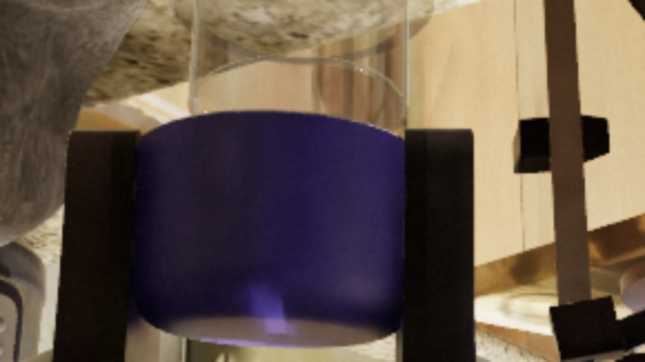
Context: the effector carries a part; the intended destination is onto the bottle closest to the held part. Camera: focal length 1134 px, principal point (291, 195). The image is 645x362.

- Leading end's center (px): (278, 154)
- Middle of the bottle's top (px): (297, 111)
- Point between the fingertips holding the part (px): (275, 153)
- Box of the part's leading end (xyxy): [137, 107, 419, 191]
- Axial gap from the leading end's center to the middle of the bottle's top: 6.3 mm
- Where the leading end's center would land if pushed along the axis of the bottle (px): (280, 102)
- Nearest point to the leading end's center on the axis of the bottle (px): (295, 162)

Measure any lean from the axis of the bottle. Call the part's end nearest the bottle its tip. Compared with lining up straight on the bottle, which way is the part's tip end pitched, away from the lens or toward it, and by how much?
Toward the lens, 4°

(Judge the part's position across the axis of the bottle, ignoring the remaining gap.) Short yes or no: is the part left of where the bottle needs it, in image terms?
Yes

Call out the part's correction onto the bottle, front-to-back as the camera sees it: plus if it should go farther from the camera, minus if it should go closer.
+2.5 mm

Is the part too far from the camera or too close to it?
Too close to the camera, by 2.5 mm.

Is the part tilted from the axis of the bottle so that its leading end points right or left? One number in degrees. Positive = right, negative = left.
1
